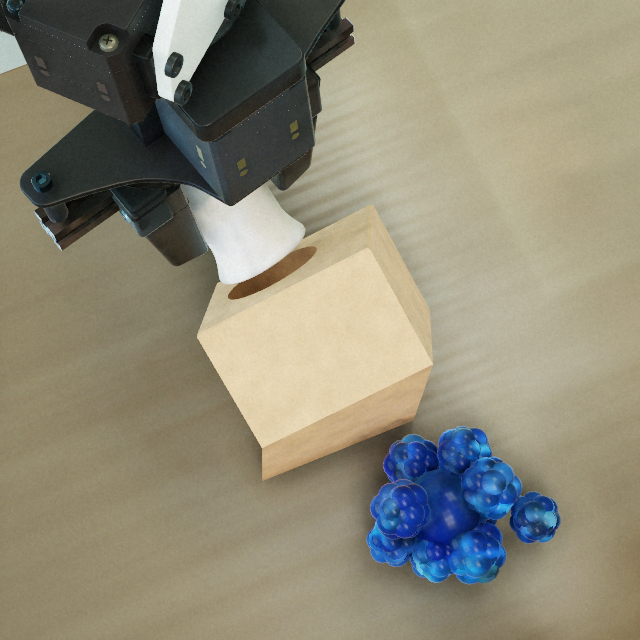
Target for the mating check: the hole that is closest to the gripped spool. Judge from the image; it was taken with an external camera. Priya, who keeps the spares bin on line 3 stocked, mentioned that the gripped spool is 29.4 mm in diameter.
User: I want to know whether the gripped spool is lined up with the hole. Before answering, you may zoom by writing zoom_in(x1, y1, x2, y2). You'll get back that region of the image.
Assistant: zoom_in(160, 160, 330, 330)
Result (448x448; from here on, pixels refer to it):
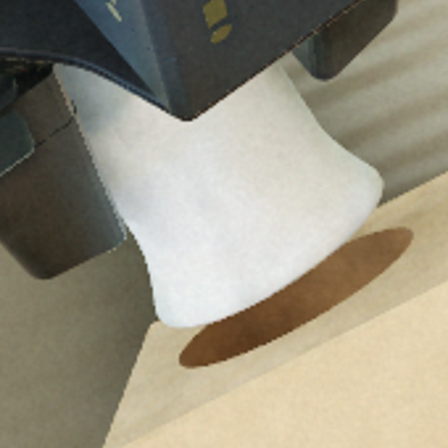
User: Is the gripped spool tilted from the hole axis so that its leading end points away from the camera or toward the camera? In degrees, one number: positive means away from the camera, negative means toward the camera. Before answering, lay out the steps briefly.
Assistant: If it were straight, the gripped spool would be seen about 79° from end-on
It's seen about 74° from end-on
Its rear end leans 79 - 74 = 5° toward the camera, so its leading end points away from the camera
Final answer: +5
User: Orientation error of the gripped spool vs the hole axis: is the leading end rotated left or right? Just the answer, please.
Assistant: right
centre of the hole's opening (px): (295, 296)
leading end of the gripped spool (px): (273, 251)
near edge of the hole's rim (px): (309, 321)
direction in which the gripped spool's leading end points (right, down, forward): [0.51, 0.79, 0.33]
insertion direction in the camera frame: [0.48, 0.85, 0.24]
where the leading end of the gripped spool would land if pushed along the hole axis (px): (296, 292)
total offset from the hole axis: 2.0 mm
